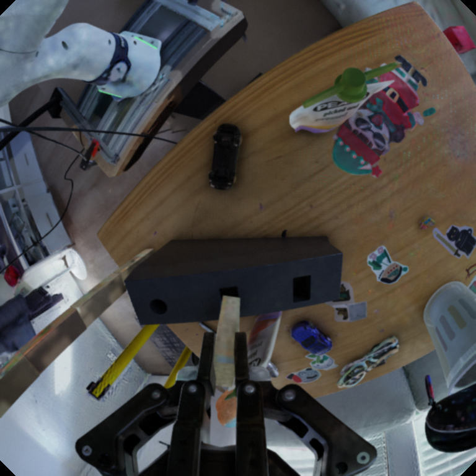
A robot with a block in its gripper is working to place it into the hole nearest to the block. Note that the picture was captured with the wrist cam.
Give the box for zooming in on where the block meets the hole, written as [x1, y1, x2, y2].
[160, 260, 310, 410]
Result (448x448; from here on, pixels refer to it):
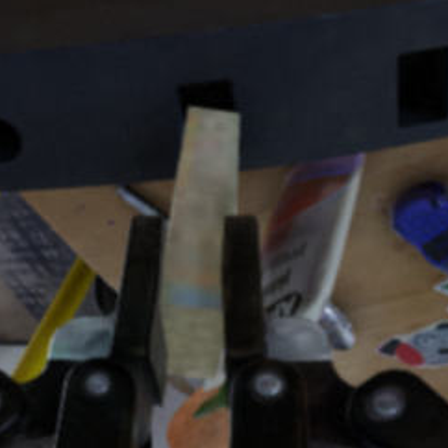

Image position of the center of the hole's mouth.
(207, 120)

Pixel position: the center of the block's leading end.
(208, 143)

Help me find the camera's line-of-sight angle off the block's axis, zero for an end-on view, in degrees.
34.8°

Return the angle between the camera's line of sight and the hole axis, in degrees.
32.7°

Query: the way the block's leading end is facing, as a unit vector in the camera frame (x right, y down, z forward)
[0.03, -0.29, 0.96]

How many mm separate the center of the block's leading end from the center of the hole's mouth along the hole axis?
12.6 mm

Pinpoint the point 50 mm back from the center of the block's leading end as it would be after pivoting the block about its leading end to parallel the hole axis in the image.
(214, 261)

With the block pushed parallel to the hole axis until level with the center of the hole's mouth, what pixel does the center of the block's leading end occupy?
(207, 121)

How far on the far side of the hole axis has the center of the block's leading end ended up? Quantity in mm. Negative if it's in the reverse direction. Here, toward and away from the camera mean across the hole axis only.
0.1

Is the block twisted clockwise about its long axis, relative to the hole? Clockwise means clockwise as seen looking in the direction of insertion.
Yes

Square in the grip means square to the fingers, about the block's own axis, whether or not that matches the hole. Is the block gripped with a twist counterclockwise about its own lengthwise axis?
No
